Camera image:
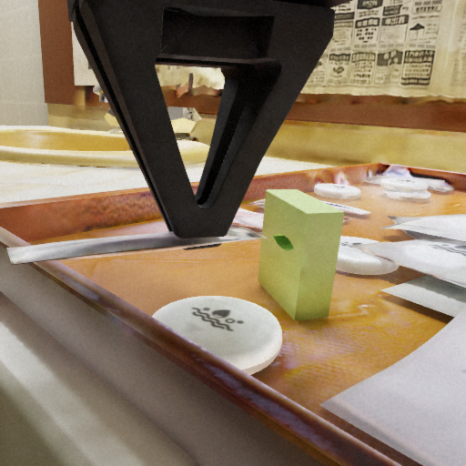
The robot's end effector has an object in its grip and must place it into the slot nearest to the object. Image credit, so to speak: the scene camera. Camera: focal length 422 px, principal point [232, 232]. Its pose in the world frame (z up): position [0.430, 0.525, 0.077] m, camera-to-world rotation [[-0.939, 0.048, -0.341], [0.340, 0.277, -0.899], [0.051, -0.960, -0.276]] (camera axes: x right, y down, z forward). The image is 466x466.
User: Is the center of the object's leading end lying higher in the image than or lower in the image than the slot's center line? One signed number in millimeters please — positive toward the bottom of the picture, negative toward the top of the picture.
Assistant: -4
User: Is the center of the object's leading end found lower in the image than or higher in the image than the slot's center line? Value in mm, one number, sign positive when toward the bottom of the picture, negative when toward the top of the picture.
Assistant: -4
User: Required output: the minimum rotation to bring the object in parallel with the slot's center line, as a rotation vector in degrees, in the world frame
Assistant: [0, 0, -6]
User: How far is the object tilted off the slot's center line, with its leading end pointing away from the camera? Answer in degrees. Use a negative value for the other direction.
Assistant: 6
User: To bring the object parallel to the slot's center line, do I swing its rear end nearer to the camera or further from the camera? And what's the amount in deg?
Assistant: 6 degrees further
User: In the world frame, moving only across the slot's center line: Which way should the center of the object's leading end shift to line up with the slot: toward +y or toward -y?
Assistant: -y
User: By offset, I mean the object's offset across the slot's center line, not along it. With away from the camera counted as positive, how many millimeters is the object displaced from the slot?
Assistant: -3 mm
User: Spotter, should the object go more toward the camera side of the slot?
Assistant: No
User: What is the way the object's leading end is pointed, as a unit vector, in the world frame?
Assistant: [-0.99, -0.11, 0.01]
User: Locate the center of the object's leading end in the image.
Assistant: [256, 231]
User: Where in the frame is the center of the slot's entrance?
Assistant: [283, 241]
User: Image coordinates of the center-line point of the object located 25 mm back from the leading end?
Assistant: [192, 238]
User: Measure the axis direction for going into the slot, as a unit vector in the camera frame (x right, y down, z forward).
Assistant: [0.94, -0.05, 0.34]
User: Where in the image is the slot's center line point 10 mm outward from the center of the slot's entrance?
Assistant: [259, 243]
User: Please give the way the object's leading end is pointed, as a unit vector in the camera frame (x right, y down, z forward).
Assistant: [0.90, -0.09, 0.44]
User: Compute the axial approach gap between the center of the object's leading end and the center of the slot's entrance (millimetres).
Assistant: 12
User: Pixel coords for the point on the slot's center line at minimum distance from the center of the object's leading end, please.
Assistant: [253, 243]
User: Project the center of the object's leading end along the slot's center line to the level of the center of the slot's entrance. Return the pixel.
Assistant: [286, 230]
